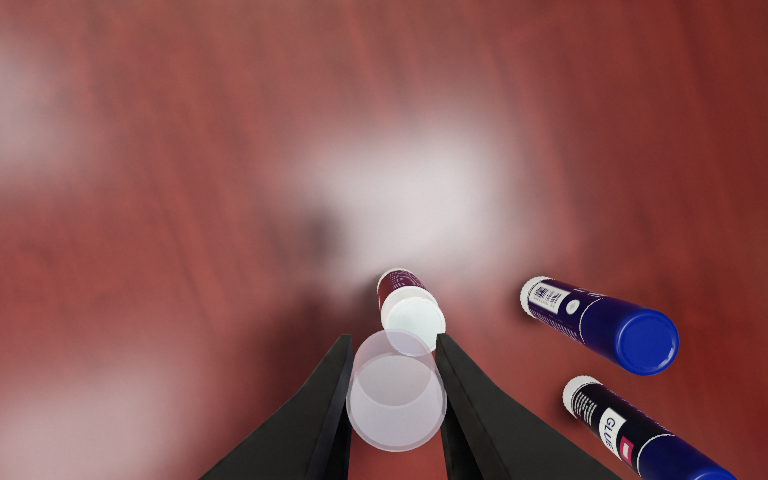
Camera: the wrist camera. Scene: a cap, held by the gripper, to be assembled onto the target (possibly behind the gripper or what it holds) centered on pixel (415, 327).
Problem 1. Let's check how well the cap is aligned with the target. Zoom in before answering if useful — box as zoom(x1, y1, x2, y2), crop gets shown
zoom(320, 270, 500, 450)
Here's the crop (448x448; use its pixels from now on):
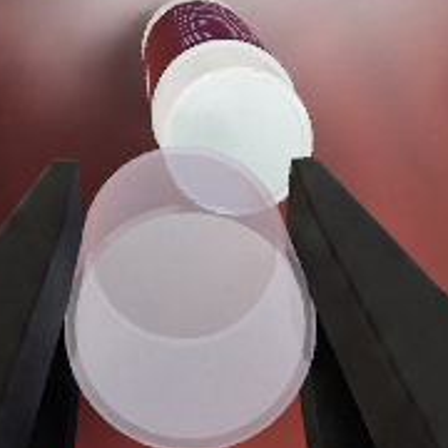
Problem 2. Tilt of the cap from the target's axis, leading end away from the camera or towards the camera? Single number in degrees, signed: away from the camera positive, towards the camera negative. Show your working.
If it were straight, the cap would be seen about 20° from end-on
It's seen about 19° from end-on
Its rear end leans 20 - 19 = 1° towards the camera, so its leading end points away from the camera
=> 1
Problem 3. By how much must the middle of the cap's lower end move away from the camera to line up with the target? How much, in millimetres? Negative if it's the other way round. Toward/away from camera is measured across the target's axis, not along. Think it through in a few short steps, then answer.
Leading end at [183, 246], target at [237, 141]
Gap along the axis ≈ 26.0 mm
Pushed straight on, it lands at [173, 184]
Its miss has a component of 21.5 px away from the camera
Scale that way ≈ 6.63 px/mm
Offset = 21.5 / 6.63 = 3.2 mm
=> -3.2
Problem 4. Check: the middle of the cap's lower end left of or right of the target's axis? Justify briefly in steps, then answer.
Leading end at [183, 246], target at [237, 141]
Gap along the axis ≈ 26.0 mm
Pushed straight on, it lands at [173, 184]
Its miss has a component of 74.1 px left
Scale that way ≈ 6.72 px/mm
Offset = 74.1 / 6.72 = 11.0 mm
=> left
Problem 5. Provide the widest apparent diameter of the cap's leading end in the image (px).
203 px
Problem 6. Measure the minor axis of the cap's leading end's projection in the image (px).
200 px
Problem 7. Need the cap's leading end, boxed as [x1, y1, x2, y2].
[82, 145, 285, 346]
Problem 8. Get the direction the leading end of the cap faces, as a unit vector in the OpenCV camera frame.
[0.00, -0.03, 1.00]
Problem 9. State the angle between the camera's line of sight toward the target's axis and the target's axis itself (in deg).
16°
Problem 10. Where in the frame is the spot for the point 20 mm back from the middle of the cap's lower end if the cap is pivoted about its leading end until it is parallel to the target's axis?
[195, 314]
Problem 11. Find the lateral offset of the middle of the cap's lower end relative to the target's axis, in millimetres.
11.5 mm
